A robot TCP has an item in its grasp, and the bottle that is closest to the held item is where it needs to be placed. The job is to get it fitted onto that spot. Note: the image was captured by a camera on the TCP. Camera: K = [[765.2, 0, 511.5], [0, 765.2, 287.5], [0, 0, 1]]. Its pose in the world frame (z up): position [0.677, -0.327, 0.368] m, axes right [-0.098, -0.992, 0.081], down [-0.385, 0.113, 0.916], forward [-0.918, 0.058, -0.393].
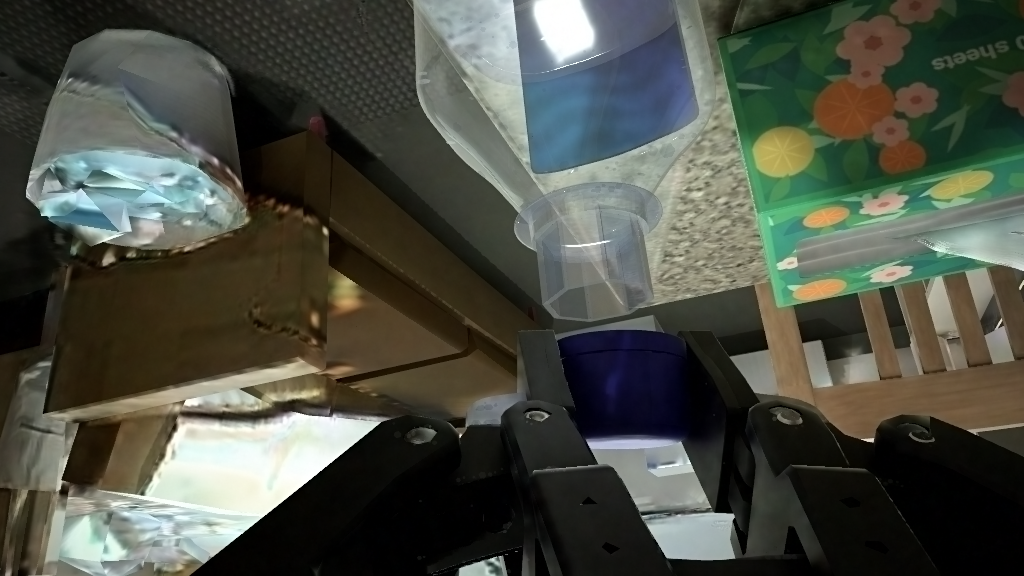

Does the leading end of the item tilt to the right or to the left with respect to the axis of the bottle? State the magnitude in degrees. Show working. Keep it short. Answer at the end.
Leading end at (616, 346)
20 mm back along its center line: (620, 440)
If it were straight, that would be at (629, 438)
The difference has a component of 9.2 px to the left
At about 4.88 px/mm, that's 9.2 / 4.88 = 1.9 mm
Its tail end leans asin(1.9 / 20) = 5° that way, so its leading end points to the right
Final answer: Right, 5 degrees

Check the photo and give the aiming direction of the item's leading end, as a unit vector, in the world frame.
[0.08, -0.09, -0.99]

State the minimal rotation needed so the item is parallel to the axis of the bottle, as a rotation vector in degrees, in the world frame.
[5, 5, 0]

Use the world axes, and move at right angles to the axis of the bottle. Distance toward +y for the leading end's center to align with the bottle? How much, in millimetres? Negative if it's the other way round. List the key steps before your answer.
Move to the right ≈ -2.5 mm, along [0.06, -1.00, 0.00]
Move away from the viewer ≈ -7.4 mm, along [-1.00, -0.06, 0.00]
y: -2.5 × -1.0 + -7.4 × -0.06 = 2.9 mm
Final answer: +2.9

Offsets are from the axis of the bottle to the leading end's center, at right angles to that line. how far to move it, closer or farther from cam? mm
closer, 7.4 mm

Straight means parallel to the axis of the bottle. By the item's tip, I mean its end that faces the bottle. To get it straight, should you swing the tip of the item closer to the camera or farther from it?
farther

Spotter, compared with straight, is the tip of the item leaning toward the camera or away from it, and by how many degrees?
Toward the camera, 5°

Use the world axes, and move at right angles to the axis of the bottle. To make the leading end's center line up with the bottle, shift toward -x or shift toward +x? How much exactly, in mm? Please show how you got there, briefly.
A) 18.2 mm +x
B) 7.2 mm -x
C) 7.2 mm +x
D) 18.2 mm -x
Move to the right ≈ -2.5 mm, along [0.06, -1.00, 0.00]
Move away from the viewer ≈ -7.4 mm, along [-1.00, -0.06, 0.00]
x: -2.5 × 0.06 + -7.4 × -1.0 = 7.2 mm
Final answer: C
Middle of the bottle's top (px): (598, 301)
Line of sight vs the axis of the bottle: 69 degrees
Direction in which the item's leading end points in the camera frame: [0.00, -0.95, 0.31]
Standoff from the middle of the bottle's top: 7.9 mm
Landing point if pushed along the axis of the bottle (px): (611, 312)
